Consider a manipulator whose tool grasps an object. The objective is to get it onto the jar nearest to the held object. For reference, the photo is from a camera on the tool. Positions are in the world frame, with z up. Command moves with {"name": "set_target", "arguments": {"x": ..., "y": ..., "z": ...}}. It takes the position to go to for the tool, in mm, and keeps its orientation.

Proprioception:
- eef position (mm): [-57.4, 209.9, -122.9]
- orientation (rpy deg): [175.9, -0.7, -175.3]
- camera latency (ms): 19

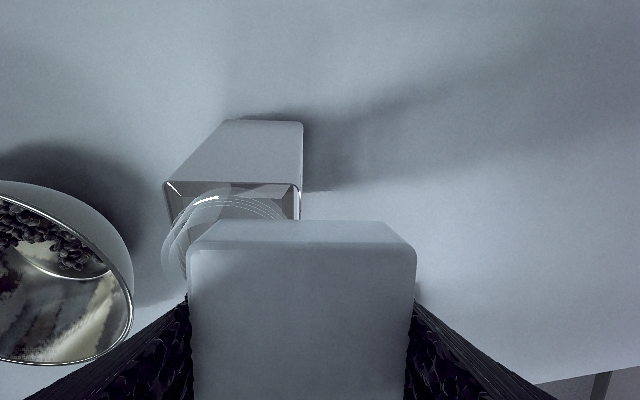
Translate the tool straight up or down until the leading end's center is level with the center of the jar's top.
{"name": "set_target", "arguments": {"x": -57.4, "y": 209.9, "z": -145.2}}
